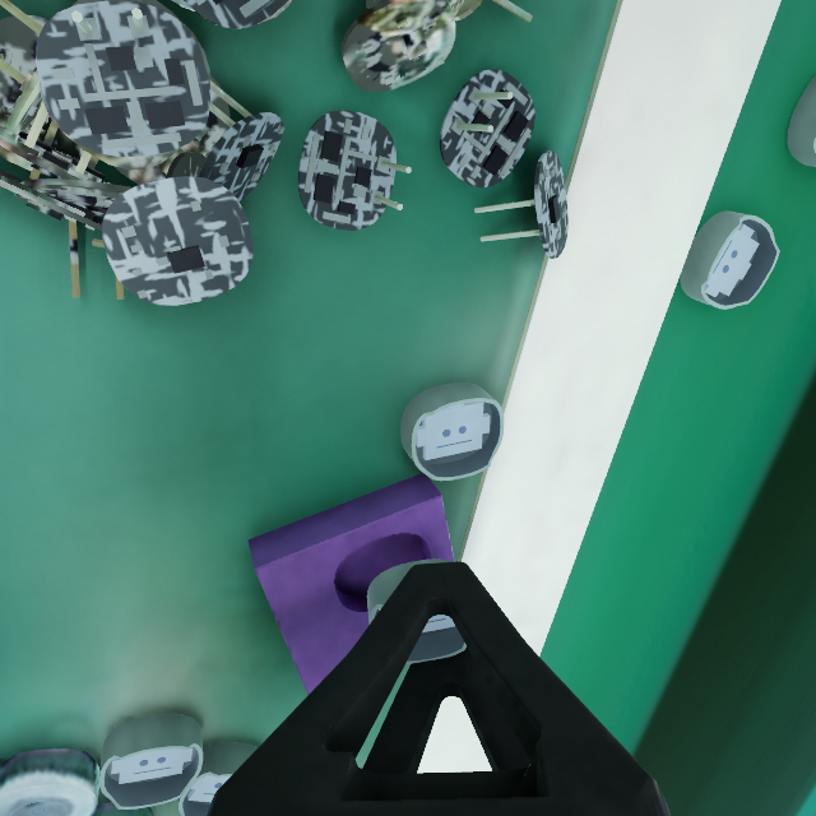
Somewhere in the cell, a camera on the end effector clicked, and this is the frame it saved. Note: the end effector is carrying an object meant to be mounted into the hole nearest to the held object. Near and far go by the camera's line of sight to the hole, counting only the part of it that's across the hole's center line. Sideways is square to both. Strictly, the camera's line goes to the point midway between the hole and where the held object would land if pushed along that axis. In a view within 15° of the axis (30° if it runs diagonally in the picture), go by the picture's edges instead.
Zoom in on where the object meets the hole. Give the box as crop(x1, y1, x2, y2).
crop(330, 490, 530, 690)
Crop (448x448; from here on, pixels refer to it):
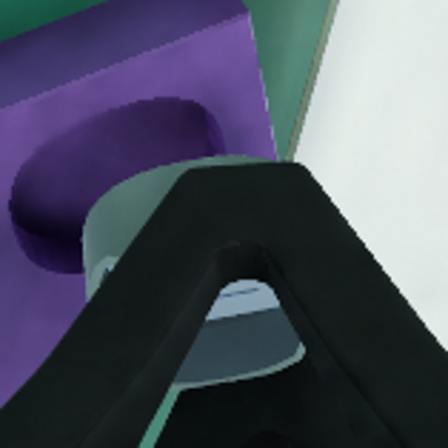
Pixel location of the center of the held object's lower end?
(201, 234)
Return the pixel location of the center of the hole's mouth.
(121, 187)
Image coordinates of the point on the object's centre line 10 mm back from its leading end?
(212, 297)
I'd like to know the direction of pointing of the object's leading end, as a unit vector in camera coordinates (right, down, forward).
[-0.12, -0.47, 0.87]
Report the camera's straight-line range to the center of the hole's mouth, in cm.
18.9 cm
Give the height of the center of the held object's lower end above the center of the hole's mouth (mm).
15.1 mm
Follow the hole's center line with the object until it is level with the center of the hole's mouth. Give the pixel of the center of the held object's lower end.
(158, 157)
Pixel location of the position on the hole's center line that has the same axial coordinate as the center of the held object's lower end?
(161, 266)
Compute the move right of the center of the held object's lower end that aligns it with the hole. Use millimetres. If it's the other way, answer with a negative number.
-6.1
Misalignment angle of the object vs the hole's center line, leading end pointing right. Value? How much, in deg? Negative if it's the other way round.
14
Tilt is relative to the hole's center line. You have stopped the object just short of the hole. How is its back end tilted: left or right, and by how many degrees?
Left, 14°
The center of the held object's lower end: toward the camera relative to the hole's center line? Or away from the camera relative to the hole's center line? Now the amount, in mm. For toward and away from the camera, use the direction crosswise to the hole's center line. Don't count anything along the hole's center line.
Toward, 1.4 mm
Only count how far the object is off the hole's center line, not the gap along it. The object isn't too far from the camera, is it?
No, it isn't.
